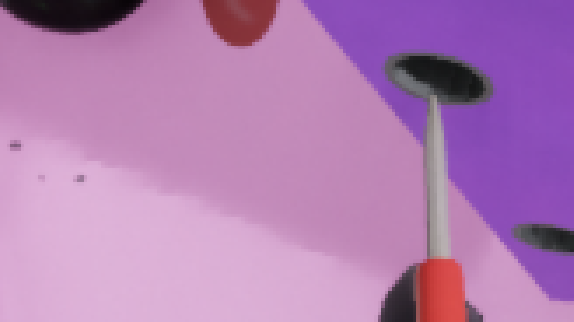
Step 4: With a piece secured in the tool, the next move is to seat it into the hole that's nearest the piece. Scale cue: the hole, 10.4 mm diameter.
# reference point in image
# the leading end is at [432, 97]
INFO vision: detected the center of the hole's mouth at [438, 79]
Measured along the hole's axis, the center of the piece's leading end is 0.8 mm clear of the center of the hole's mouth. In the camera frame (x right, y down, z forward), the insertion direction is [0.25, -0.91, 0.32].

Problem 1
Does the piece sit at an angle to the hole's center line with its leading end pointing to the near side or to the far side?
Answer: far side
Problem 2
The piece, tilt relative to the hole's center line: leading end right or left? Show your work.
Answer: Leading end at [432, 97]
20 mm back along its center line: [438, 251]
If it were straight, that would be at [390, 266]
The difference has a component of 42.7 px right
At about 9.77 px/mm, that's 42.7 / 9.77 = 4.4 mm
Its back end leans asin(4.4 / 20) = 13° that way, so its leading end points left
=> left
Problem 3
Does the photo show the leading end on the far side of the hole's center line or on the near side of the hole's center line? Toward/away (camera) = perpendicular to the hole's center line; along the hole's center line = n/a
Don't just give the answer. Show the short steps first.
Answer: Leading end at [432, 97], hole at [438, 79]
Gap along the axis ≈ 0.8 mm
Pushed straight in, it lands at [434, 91]
Its miss has a component of 12.4 px to the far side
Scale that way ≈ 3.93 px/mm
Offset = 12.4 / 3.93 = 3.2 mm
=> far side
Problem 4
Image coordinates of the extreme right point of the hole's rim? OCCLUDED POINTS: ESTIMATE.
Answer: [485, 91]
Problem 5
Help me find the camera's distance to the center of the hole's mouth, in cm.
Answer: 11.5 cm
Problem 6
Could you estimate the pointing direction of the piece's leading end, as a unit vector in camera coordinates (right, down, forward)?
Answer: [0.02, -0.82, 0.57]
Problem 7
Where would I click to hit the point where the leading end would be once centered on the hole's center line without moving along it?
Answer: [436, 85]
